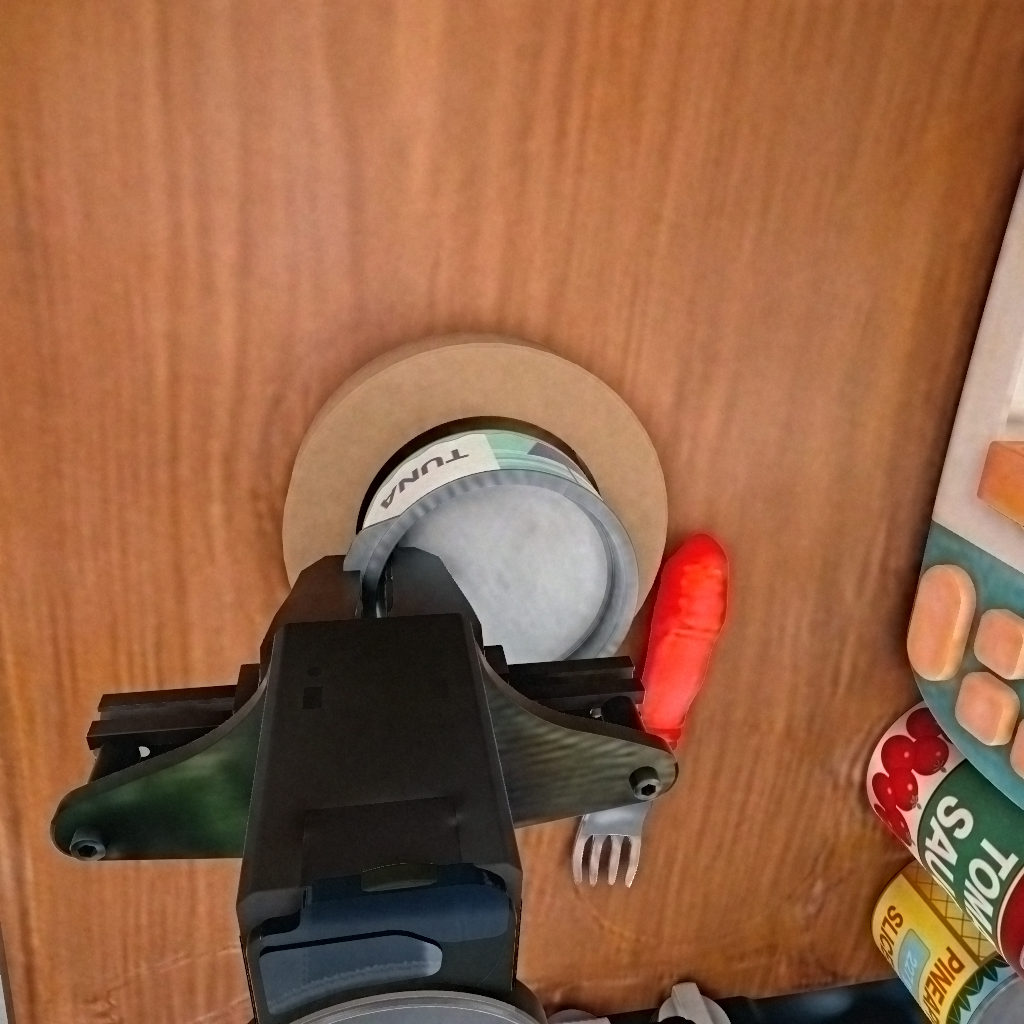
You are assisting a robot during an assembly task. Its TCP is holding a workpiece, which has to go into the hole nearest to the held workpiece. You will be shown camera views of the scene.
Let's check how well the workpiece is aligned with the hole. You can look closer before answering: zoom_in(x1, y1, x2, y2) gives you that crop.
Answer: zoom_in(260, 330, 780, 850)
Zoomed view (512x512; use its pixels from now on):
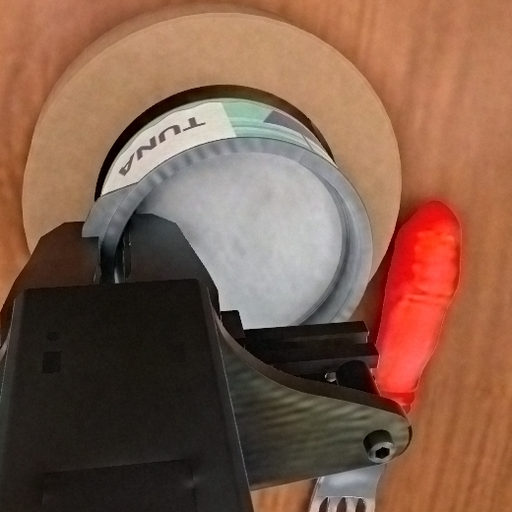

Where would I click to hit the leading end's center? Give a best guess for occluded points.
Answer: [219, 209]

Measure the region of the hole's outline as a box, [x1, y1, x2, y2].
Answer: [94, 85, 339, 315]

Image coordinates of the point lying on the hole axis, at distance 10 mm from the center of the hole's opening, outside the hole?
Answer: [225, 220]

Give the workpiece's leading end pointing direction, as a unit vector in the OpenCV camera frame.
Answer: [-0.19, -0.40, 0.90]

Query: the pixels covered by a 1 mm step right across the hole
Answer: 3.6

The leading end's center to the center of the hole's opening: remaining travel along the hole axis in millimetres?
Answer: 2 mm

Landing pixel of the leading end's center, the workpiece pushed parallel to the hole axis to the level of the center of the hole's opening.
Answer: [218, 206]

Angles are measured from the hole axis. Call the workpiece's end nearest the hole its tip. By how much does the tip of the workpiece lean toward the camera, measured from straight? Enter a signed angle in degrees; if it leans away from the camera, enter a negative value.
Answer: 3°

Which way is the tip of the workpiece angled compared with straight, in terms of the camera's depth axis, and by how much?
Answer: Toward the camera, 3°
